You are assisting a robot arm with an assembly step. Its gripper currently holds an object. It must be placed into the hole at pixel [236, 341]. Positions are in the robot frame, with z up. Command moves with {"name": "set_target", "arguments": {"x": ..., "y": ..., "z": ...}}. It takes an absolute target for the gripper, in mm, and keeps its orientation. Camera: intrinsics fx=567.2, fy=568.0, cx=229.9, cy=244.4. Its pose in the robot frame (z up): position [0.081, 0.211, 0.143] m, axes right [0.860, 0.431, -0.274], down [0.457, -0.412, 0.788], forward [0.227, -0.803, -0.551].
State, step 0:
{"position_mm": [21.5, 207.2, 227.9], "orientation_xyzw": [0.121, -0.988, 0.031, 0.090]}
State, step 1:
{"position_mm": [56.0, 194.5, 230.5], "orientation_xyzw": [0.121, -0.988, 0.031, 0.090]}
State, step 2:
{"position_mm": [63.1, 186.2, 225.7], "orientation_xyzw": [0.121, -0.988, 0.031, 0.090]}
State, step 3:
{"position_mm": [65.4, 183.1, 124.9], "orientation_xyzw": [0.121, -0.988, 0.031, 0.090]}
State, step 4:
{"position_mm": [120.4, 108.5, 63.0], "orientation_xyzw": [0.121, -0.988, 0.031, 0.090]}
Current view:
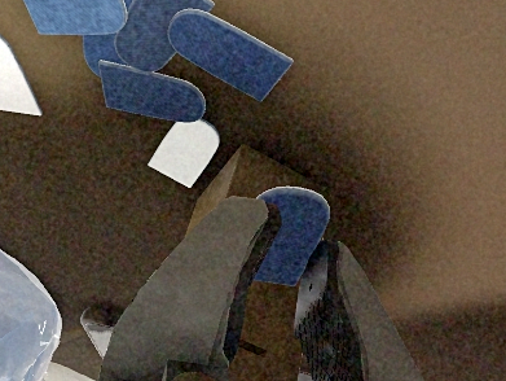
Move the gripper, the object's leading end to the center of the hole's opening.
{"name": "set_target", "arguments": {"x": 128.8, "y": 82.6, "z": 69.6}}
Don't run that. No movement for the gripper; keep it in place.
{"name": "set_target", "arguments": {"x": 120.4, "y": 108.5, "z": 63.0}}
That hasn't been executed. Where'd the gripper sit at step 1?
[56.0, 194.5, 230.5]
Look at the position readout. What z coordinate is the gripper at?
63.0
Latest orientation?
[0.121, -0.988, 0.031, 0.090]
